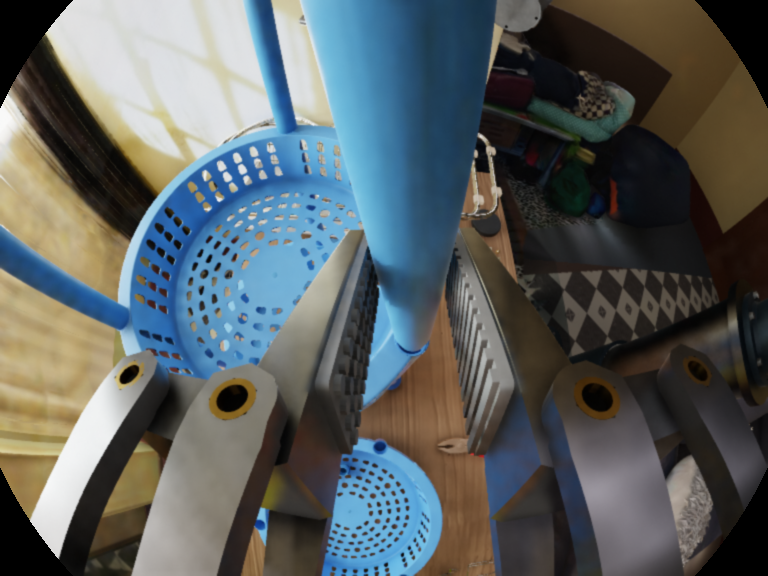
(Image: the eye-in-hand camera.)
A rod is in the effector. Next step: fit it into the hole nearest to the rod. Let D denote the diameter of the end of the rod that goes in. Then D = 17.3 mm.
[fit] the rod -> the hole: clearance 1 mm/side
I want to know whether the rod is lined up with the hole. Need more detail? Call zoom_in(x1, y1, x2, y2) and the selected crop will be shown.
zoom_in(360, 290, 460, 390)
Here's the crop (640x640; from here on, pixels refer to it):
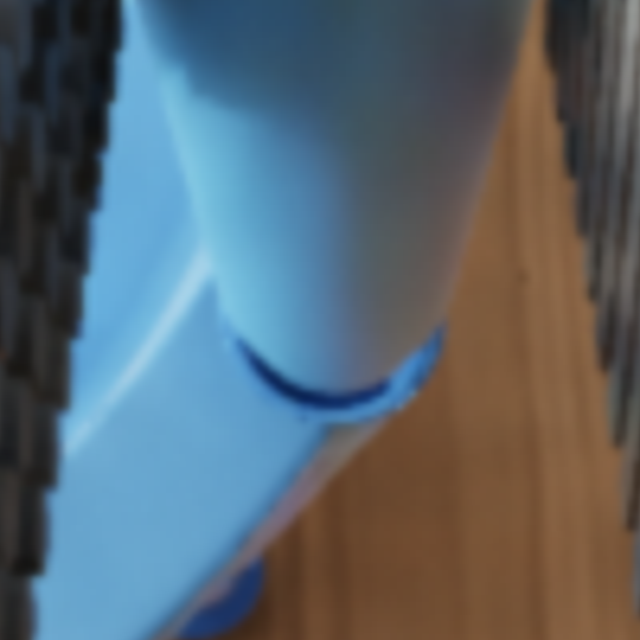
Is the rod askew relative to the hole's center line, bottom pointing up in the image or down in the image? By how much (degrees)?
0 degrees
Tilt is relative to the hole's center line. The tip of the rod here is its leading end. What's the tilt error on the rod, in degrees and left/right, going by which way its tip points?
7° right
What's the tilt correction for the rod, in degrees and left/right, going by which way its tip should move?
7° left
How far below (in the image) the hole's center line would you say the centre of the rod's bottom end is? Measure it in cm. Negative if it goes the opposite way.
0.04
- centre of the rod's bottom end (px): (336, 308)
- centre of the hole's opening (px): (333, 312)
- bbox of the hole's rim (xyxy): [234, 217, 430, 409]
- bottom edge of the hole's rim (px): (335, 409)
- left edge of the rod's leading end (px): (248, 310)
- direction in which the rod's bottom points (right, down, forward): [0.09, 0.38, 0.92]
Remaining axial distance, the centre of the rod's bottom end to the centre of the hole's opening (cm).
Hard to tell from nearly end-on: roughly 0.00 to 1.90 cm. A look from the side would settle it.
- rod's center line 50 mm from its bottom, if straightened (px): (418, 157)
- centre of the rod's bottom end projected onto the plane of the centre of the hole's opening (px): (332, 316)
